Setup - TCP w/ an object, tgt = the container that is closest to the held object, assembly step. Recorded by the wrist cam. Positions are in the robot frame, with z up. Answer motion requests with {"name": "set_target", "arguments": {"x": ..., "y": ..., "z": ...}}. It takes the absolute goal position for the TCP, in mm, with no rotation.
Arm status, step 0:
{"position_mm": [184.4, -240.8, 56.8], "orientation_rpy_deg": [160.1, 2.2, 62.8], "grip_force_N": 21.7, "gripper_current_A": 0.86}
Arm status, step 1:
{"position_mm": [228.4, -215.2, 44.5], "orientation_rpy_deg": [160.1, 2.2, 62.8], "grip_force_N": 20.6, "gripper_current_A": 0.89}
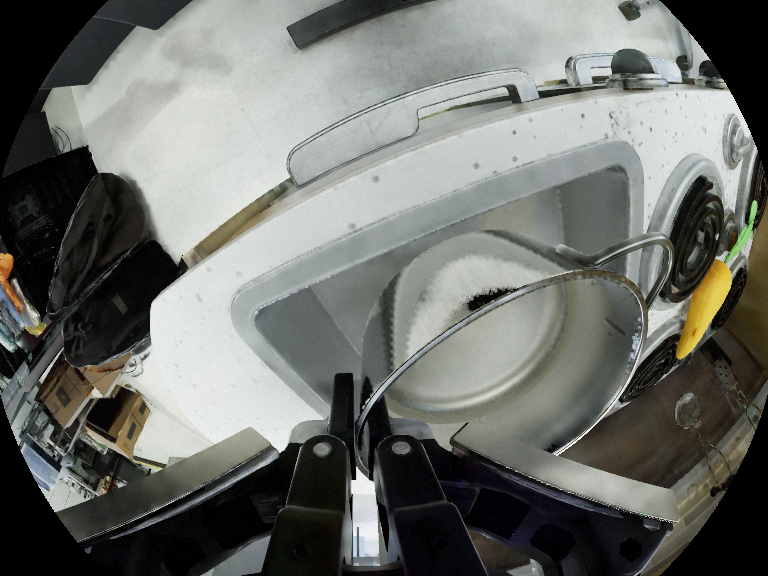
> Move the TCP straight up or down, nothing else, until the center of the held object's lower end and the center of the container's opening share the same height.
{"name": "set_target", "arguments": {"x": 228.4, "y": -215.2, "z": 37.9}}
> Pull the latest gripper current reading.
0.89 A
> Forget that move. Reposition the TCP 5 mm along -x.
{"name": "set_target", "arguments": {"x": 223.4, "y": -215.2, "z": 44.5}}
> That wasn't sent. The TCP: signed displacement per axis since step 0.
[44.0, 25.6, -12.3]
